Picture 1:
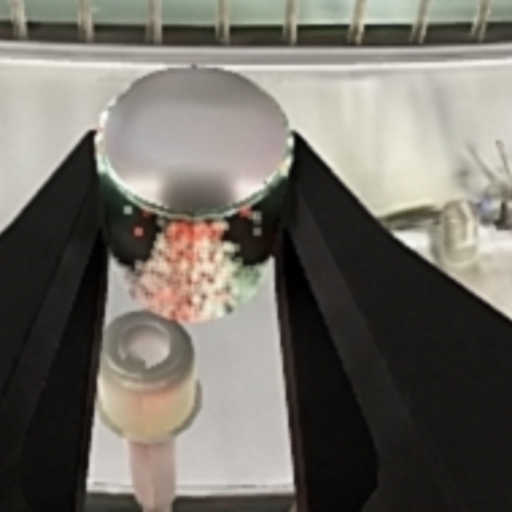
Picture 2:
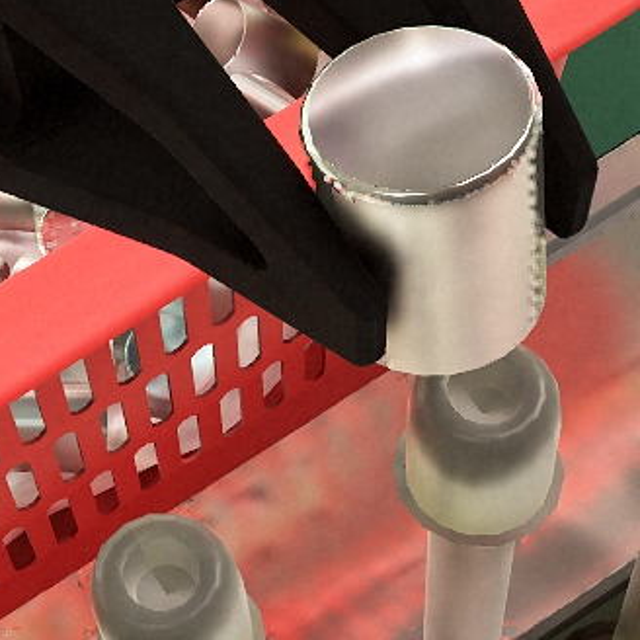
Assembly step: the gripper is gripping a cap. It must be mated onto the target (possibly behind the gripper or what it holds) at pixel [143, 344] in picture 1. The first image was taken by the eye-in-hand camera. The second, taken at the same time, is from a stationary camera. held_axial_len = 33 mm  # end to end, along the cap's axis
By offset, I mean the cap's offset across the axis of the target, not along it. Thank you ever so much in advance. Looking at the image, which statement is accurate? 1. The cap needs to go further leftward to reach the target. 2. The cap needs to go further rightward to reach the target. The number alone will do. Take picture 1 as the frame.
1
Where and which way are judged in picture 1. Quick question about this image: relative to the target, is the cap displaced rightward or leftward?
It's displaced rightward.
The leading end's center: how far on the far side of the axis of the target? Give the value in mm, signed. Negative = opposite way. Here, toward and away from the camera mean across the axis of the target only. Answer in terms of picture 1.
-0.4
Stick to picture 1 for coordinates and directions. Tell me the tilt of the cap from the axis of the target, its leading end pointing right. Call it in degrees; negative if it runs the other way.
+0.6
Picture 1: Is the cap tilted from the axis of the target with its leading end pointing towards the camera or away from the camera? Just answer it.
away
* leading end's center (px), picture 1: (191, 250)
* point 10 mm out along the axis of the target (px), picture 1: (142, 321)
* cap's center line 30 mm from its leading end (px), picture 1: (194, 143)
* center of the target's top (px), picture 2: (485, 387)
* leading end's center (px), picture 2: (435, 287)
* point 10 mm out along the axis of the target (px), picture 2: (487, 351)
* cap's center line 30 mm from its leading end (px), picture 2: (419, 120)
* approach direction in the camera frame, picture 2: [0.18, 0.51, 0.84]
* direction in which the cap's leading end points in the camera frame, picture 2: [0.23, 0.60, 0.77]
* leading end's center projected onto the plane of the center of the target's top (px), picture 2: (433, 420)
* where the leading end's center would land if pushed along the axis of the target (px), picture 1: (187, 346)
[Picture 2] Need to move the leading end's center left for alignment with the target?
no
